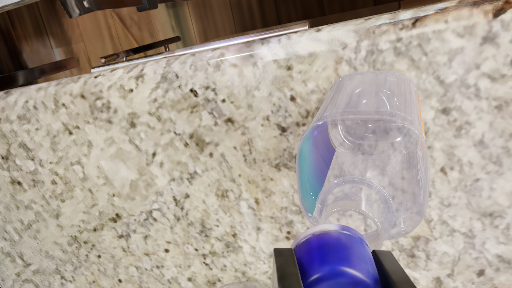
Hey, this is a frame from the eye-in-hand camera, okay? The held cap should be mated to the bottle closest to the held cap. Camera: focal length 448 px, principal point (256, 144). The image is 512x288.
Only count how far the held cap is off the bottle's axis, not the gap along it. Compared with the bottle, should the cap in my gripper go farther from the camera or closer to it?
It should go closer to the camera.
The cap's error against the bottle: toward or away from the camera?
Away
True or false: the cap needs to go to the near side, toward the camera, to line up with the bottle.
True
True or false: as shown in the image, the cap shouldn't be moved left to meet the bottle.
True
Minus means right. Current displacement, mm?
6.1 mm
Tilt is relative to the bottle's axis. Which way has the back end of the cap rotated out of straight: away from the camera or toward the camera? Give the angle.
Away from the camera, 4°
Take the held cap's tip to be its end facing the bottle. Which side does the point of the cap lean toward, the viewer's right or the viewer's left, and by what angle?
The viewer's left, 17°
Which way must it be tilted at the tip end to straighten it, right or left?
right
